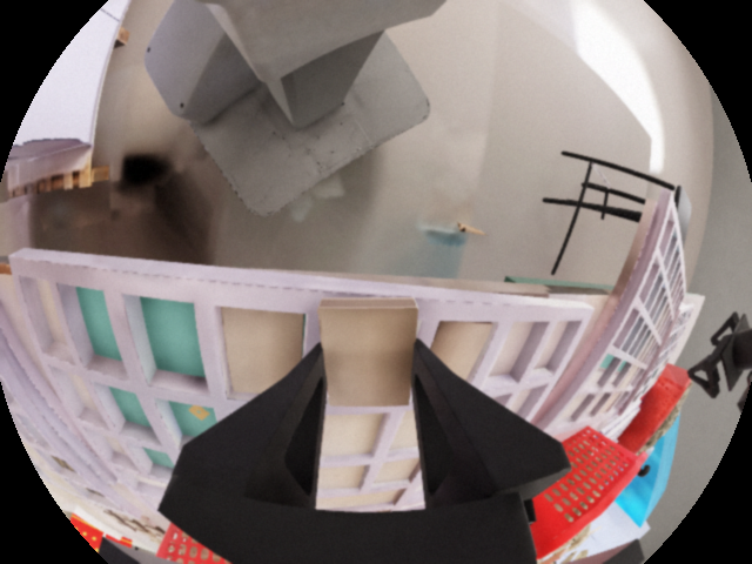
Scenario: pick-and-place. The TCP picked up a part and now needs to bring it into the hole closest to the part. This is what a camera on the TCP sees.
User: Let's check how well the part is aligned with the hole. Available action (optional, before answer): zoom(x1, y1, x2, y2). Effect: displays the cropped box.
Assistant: zoom(270, 180, 520, 430)
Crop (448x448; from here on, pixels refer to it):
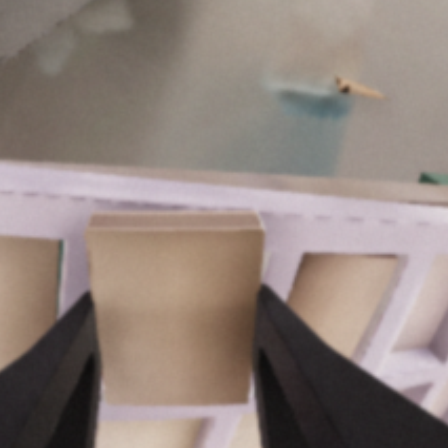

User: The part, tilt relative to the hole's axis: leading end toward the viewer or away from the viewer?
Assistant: Away

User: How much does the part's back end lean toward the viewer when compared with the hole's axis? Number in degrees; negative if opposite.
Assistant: +6

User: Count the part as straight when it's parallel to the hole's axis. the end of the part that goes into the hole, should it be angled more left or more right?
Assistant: left

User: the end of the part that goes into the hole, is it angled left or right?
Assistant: right

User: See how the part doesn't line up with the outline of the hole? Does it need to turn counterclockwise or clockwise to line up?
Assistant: clockwise

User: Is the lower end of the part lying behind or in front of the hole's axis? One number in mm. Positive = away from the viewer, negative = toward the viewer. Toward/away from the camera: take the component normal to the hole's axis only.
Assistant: -16

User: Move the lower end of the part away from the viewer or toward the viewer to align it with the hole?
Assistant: Away
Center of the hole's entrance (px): [181, 334]
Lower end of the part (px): [176, 306]
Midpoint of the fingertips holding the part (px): [175, 308]
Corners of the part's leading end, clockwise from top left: [91, 210], [258, 210], [244, 379], [110, 380]
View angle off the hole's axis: 43°
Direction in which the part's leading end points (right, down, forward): [-0.02, -0.36, 0.93]
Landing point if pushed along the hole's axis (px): [170, 290]
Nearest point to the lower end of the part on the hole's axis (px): [186, 350]
